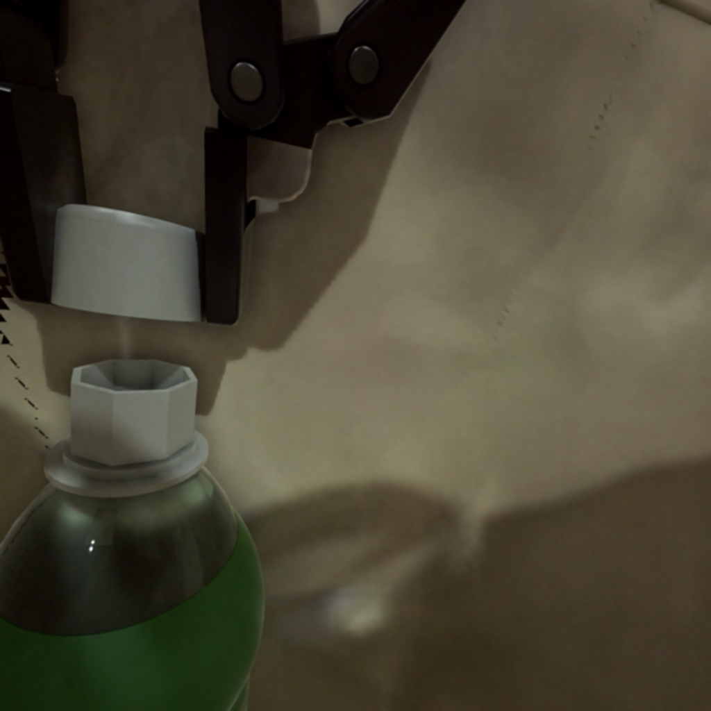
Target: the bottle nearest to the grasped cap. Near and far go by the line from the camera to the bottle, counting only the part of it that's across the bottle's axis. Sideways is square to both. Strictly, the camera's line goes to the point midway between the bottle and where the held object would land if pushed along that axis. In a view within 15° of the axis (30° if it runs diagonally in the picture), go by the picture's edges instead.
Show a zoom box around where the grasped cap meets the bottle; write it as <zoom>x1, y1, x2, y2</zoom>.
<zoom>0, 170, 250, 420</zoom>
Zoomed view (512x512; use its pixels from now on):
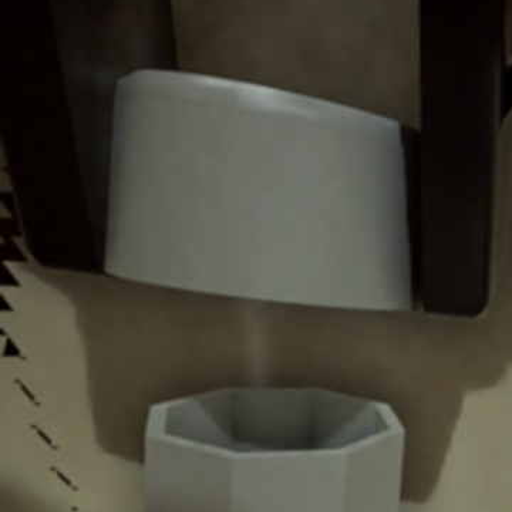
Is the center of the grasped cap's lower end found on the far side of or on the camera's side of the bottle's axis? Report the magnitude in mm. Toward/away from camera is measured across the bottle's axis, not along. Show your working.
Leading end at (281, 289), bottle at (283, 417)
Gap along the axis ≈ 12.9 mm
Pushed straight on, it lands at (276, 401)
Its miss has a component of 15.9 px away from the camera
Scale that way ≈ 2.81 px/mm
Offset = 15.9 / 2.81 = 5.7 mm
So: Far side, 5.7 mm
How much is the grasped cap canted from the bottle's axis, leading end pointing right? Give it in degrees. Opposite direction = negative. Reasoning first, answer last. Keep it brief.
Leading end at (281, 289)
10 mm back along its center line: (289, 197)
If it were straight, that would be at (285, 197)
The difference has a component of 3.5 px right
At about 10.86 px/mm, that's 3.5 / 10.86 = 0.3 mm
Its top leans asin(0.3 / 10) = 2° that way, so its leading end points left
So: -2
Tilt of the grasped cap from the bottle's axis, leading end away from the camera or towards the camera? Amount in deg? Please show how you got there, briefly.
If it were straight, the grasped cap would be seen about 80° from end-on
It's seen about 86° from end-on
Its top leans 86 - 80 = 6° away from the camera, so its leading end points towards the camera
So: Towards, 6 degrees
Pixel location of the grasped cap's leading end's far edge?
(282, 280)
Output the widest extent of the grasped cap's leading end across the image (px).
325 px
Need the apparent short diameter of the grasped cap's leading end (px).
22 px
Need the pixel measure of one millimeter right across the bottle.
10.8
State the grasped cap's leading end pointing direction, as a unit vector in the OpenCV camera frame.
[-0.15, 0.98, 0.12]
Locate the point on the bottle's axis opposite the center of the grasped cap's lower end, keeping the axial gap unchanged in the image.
(288, 299)
